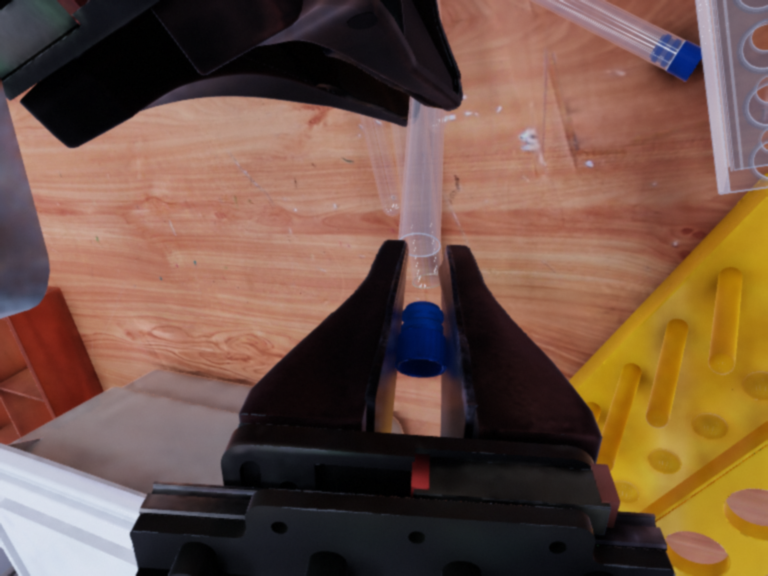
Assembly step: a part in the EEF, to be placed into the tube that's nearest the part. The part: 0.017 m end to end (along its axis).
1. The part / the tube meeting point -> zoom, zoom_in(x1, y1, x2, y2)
zoom_in(360, 160, 570, 370)
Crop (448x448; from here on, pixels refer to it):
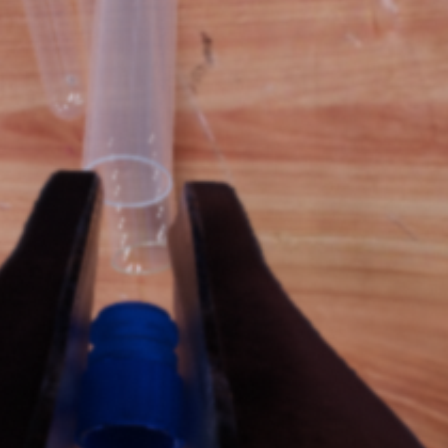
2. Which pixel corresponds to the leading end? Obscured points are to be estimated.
(134, 318)
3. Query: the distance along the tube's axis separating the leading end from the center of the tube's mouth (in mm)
20.1 mm
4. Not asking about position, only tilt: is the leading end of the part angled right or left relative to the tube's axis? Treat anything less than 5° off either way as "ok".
ok
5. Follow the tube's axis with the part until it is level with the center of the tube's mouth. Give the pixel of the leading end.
(141, 182)
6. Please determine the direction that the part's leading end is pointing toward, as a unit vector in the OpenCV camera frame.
[0.07, -0.87, 0.49]
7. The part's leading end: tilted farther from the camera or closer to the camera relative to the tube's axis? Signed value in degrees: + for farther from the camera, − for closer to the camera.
0.8
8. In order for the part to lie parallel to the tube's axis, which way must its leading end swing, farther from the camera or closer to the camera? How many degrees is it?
closer, 0.8°
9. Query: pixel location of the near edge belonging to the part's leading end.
(135, 297)
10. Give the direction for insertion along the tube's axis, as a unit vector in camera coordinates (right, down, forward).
[0.07, -0.87, 0.48]
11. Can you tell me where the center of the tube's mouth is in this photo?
(126, 182)
